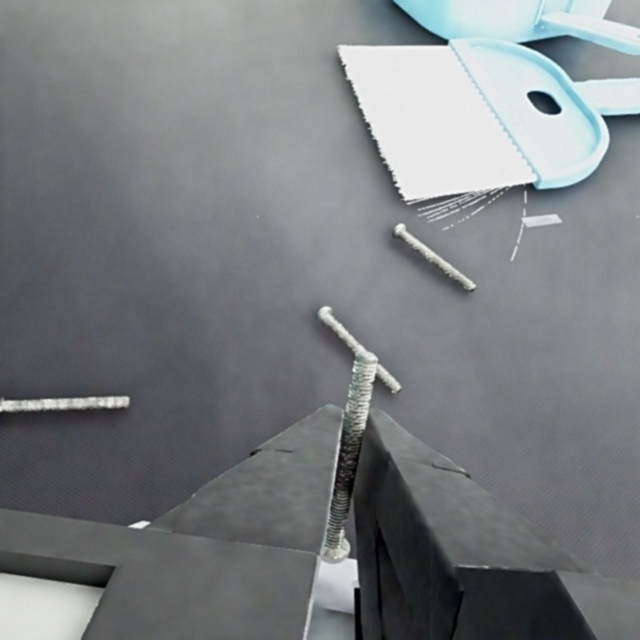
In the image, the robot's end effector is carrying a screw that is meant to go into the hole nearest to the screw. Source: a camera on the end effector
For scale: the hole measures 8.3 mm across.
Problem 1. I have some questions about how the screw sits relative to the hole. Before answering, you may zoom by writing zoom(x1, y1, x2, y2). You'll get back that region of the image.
zoom(210, 360, 490, 640)
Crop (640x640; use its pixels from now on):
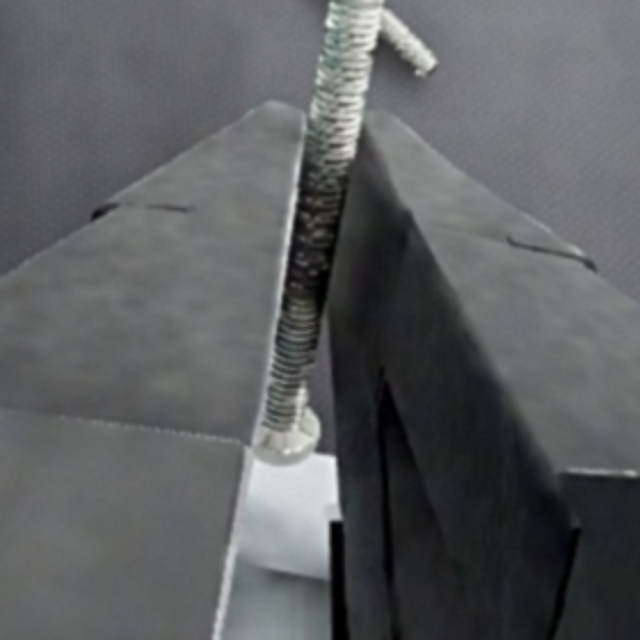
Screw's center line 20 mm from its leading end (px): [311, 245]
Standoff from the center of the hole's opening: 5.3 mm
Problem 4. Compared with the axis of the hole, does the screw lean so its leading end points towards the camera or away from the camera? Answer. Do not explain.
Away
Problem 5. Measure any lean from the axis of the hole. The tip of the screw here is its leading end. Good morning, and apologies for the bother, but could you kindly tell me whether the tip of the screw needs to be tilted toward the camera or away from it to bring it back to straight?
Toward
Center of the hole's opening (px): [369, 518]
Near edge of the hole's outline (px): [369, 533]
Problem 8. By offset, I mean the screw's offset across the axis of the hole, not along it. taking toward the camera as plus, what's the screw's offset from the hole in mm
+2.5 mm
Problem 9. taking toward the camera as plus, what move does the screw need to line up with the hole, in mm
-2.5 mm
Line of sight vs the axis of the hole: 74°
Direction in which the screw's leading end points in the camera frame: [-0.14, 0.93, 0.33]
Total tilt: 27°
